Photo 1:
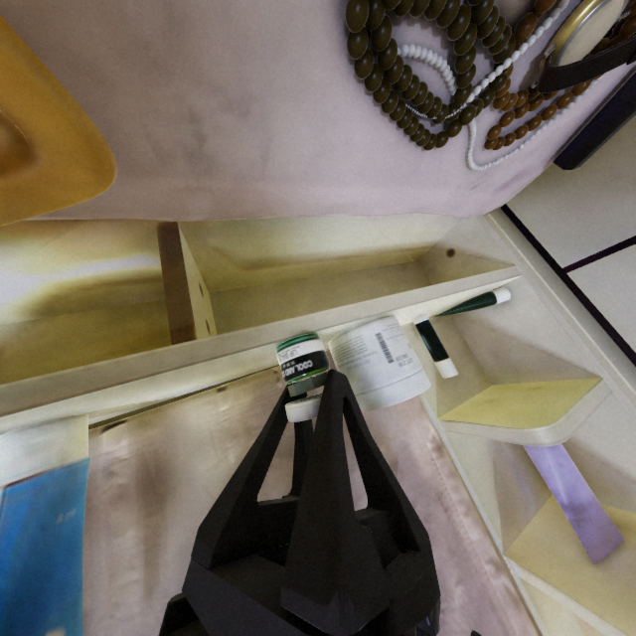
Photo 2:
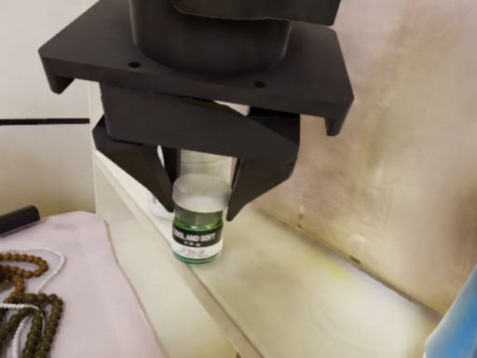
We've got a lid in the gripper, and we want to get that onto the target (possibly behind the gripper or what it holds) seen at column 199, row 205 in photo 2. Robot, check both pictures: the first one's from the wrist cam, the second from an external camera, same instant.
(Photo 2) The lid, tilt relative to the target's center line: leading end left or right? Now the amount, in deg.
2.9 degrees left

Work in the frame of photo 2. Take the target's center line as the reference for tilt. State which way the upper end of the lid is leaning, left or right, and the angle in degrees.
Right, 2.9 degrees

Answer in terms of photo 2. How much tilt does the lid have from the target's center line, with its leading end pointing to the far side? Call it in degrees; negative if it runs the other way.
4.6

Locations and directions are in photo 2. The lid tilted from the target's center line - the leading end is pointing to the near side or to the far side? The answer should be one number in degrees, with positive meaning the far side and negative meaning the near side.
4.6

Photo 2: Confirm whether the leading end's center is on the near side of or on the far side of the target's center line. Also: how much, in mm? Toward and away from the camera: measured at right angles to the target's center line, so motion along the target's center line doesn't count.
1.3 mm to the near side

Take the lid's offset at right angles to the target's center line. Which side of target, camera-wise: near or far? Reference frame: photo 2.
Near.

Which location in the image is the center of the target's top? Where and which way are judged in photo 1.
(312, 388)

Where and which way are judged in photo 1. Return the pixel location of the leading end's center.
(312, 397)

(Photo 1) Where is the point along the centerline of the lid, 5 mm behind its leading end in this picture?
(314, 405)

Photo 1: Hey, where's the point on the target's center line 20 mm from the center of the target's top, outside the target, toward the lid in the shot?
(324, 423)

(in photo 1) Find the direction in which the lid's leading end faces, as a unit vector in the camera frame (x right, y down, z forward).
[-0.25, -0.92, 0.31]

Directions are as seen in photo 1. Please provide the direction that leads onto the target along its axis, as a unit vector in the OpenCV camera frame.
[-0.33, -0.90, 0.28]

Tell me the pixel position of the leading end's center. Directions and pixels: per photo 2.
(201, 199)

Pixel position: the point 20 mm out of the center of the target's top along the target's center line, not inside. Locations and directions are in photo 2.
(200, 171)

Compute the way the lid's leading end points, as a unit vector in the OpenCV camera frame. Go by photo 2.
[-0.14, 0.92, 0.37]

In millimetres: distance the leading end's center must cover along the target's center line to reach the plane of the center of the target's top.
4.3 mm

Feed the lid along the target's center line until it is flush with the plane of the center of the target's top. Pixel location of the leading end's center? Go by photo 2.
(201, 206)

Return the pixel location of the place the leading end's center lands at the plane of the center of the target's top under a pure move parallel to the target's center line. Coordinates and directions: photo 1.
(309, 389)

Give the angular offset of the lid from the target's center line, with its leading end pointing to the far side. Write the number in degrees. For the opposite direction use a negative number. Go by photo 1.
1.0

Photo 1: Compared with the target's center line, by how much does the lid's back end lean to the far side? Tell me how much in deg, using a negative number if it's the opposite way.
-1.0
